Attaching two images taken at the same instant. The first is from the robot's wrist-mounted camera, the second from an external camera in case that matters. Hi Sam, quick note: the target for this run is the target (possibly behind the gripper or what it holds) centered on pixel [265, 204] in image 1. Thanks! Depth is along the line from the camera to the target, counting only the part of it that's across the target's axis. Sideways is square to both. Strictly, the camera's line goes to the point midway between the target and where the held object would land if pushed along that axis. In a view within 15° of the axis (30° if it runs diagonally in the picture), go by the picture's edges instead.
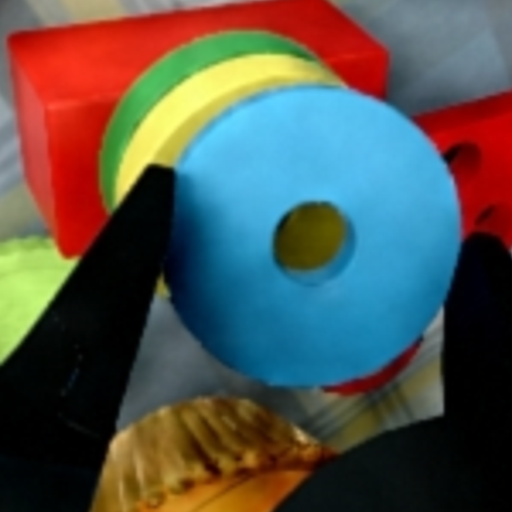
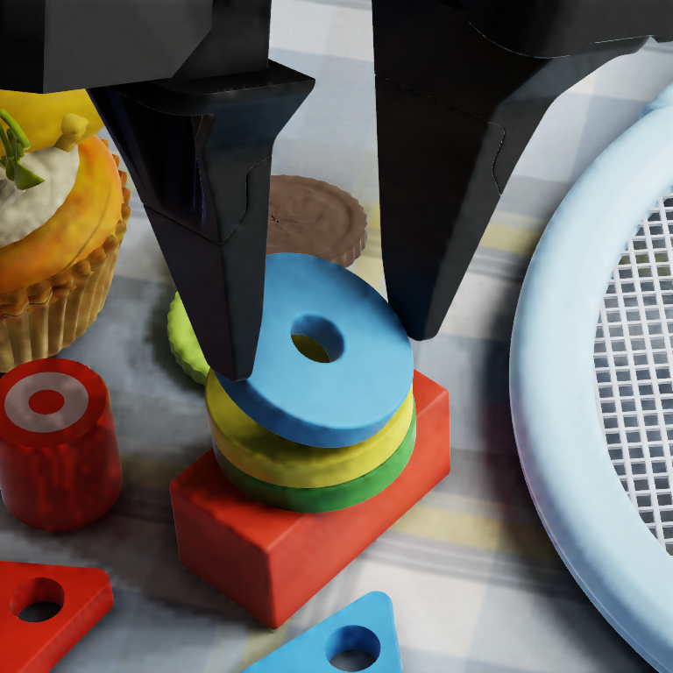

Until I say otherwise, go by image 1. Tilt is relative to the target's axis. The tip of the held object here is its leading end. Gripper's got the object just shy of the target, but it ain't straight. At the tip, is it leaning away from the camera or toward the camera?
Away
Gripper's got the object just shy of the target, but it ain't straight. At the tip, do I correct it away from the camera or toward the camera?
Toward
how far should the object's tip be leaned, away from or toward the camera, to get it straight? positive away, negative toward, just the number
-26.4°
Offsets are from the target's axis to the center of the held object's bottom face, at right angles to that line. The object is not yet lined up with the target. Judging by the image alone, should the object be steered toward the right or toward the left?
Toward the left
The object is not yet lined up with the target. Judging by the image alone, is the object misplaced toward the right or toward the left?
Toward the right
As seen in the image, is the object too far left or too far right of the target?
Too far right
